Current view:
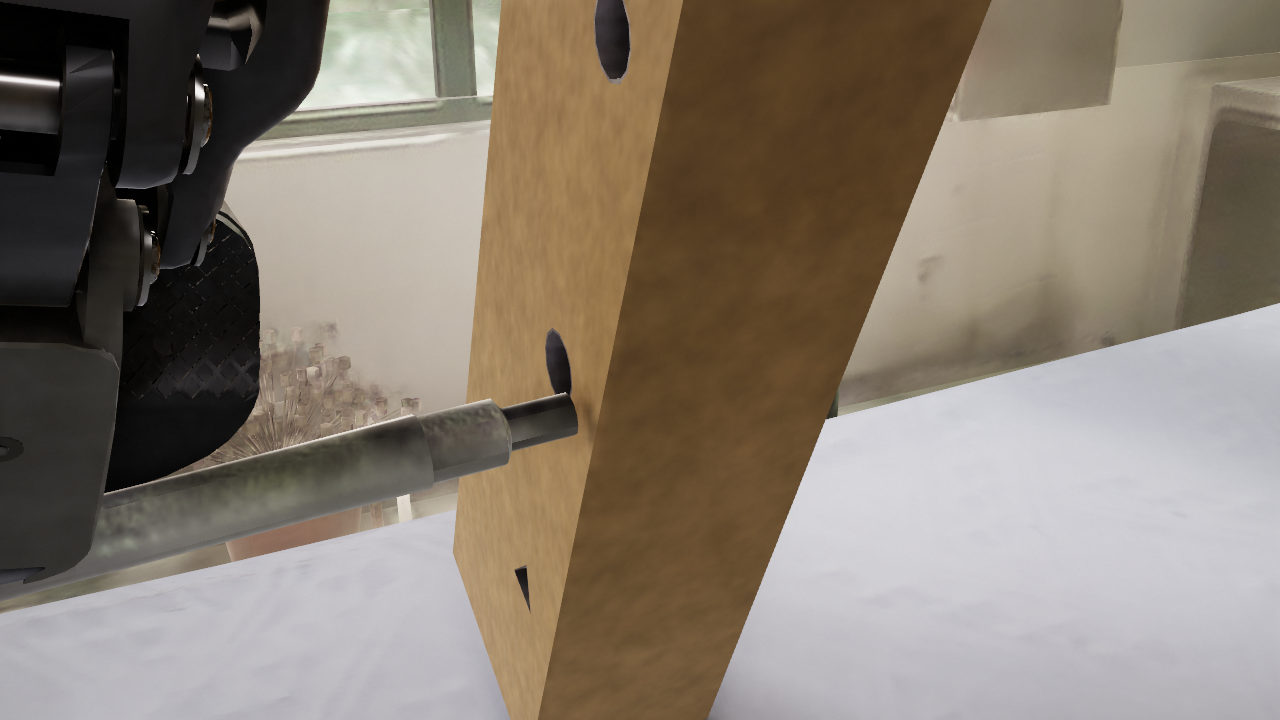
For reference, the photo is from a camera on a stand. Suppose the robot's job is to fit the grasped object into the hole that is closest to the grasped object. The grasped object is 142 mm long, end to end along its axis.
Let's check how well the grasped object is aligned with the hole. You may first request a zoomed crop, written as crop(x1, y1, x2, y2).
crop(330, 230, 690, 590)
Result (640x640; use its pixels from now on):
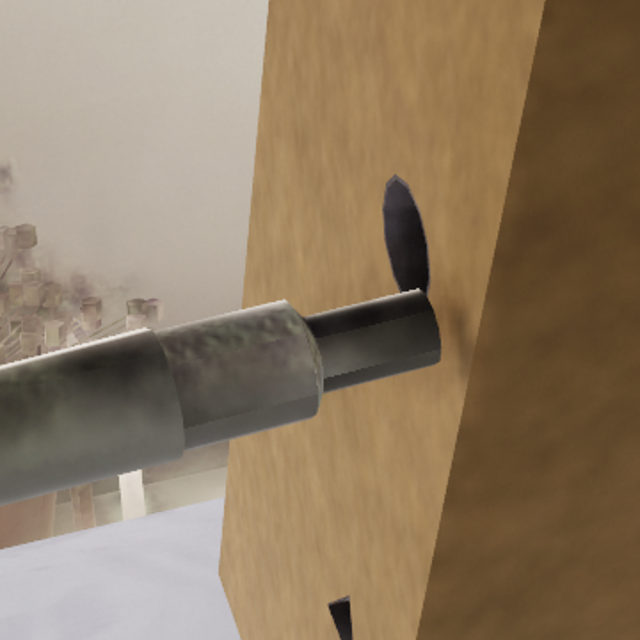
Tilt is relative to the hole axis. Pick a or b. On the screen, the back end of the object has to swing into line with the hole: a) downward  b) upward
b
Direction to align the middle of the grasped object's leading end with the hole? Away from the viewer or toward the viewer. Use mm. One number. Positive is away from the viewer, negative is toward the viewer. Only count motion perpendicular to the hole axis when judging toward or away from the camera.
+7.4
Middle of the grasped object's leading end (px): (427,327)
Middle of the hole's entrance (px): (405,243)
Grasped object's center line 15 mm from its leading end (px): (238,374)
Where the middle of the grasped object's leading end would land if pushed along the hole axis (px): (450,322)
